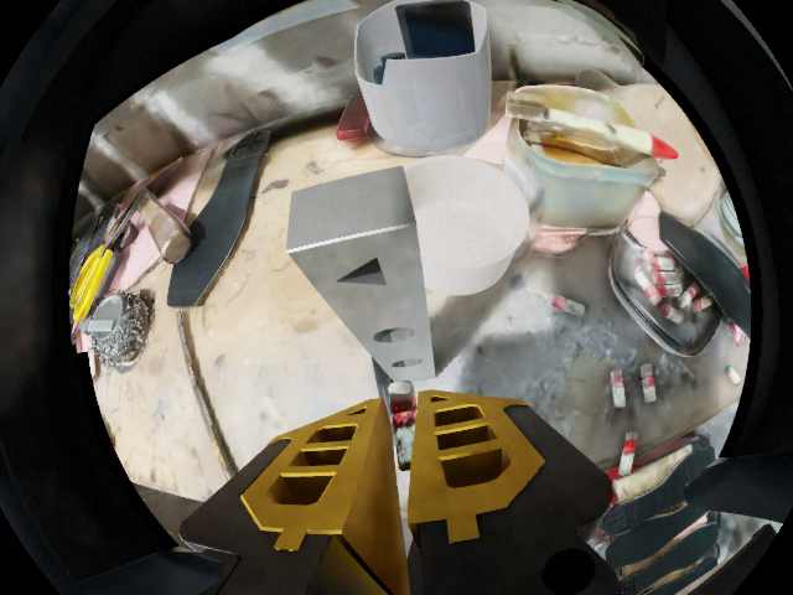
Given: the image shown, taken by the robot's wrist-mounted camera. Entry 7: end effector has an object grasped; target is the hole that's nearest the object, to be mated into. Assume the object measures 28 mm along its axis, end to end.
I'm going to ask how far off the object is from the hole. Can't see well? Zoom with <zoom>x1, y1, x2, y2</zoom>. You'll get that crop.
<zoom>300, 290, 500, 490</zoom>
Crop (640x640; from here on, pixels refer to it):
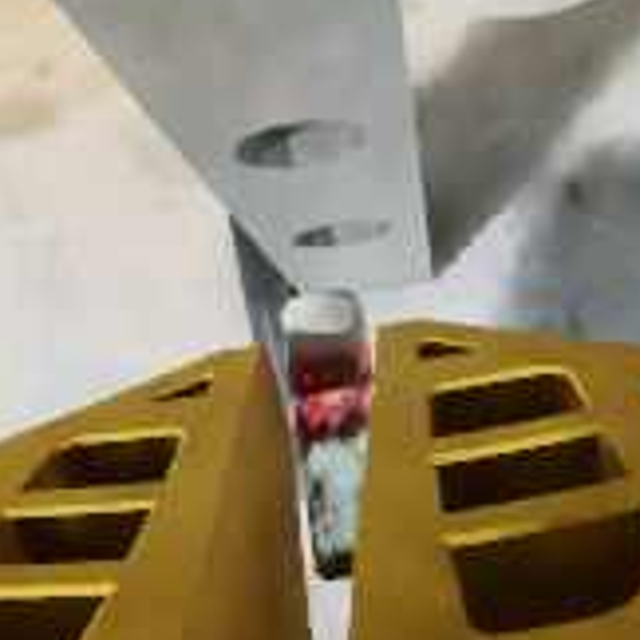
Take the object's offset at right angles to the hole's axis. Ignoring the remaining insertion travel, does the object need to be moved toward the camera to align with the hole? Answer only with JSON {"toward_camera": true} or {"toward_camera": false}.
{"toward_camera": true}
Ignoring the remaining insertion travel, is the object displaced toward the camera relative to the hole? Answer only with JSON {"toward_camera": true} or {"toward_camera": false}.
{"toward_camera": false}
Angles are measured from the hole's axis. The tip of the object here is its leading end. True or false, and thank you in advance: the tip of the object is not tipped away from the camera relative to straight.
False
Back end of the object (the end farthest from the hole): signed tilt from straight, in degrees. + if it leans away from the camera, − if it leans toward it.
-5°
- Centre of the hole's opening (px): (301, 146)
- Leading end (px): (321, 299)
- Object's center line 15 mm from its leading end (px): (341, 443)
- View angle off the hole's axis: 71°
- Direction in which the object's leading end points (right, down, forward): [-0.12, -0.85, 0.52]
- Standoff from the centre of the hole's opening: 15.5 mm
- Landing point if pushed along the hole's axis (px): (301, 157)
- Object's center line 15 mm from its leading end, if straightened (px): (342, 444)
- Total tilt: 5°
